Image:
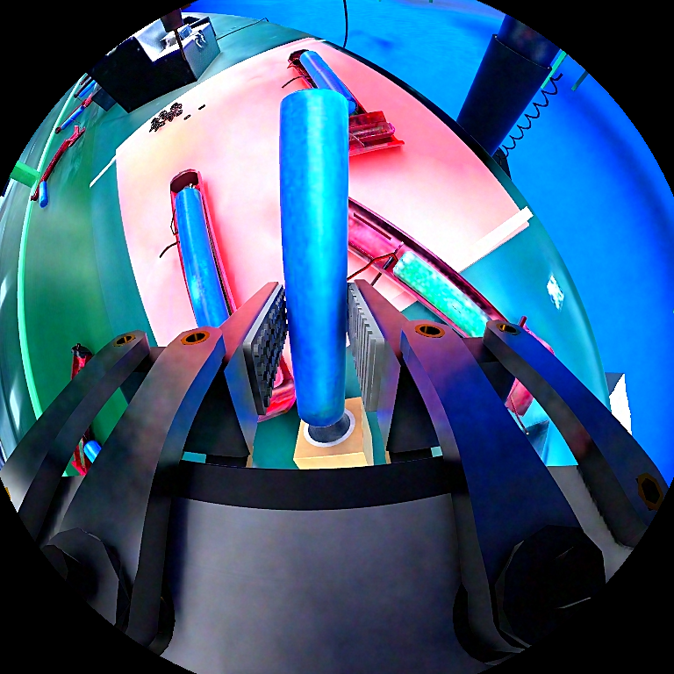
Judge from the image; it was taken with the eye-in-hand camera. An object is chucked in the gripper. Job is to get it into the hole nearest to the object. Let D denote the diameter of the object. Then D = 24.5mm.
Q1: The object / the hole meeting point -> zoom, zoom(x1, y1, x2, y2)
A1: zoom(170, 250, 440, 520)
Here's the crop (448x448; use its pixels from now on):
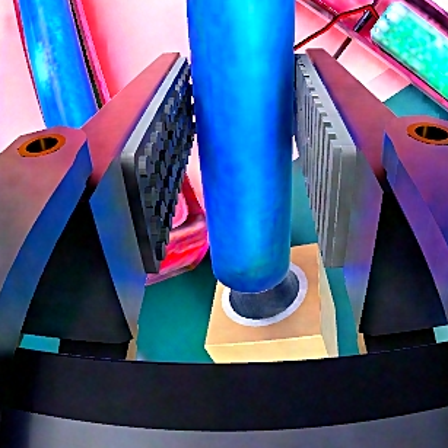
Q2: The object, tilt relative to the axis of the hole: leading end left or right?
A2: left
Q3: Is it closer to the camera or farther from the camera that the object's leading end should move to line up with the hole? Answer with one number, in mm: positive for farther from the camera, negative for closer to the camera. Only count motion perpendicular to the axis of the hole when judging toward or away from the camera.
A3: +3.8
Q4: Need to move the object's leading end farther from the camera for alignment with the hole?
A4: yes
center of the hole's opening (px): (263, 290)
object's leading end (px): (251, 268)
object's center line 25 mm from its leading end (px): (248, 206)
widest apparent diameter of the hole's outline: 73 px
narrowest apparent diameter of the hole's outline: 52 px
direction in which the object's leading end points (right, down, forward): [0.00, 0.88, 0.48]
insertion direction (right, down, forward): [0.24, 0.85, 0.47]
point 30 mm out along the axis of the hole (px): (237, 228)
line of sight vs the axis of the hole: 44°
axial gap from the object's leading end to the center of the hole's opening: 15.8 mm
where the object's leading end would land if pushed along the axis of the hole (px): (264, 299)
